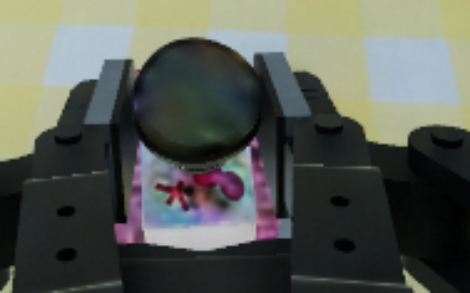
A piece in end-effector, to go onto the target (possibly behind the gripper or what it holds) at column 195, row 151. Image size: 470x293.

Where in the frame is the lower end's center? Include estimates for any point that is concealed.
(195, 134)

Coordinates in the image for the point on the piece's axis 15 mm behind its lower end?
(194, 114)

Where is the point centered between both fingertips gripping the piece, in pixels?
(195, 104)

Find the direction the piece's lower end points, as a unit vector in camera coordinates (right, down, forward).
[0.05, 0.48, 0.88]

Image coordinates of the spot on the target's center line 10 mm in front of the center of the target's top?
(194, 132)

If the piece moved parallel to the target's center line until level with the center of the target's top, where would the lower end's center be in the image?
(196, 157)

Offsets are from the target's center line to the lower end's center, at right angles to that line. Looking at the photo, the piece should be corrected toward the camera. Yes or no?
No

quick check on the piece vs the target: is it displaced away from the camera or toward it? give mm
toward the camera, 1.9 mm

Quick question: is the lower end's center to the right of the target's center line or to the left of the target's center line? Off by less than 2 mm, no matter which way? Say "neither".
neither

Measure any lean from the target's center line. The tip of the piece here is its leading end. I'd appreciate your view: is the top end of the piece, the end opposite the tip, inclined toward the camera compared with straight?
Yes

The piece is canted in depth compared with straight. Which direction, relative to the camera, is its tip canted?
Away from the camera
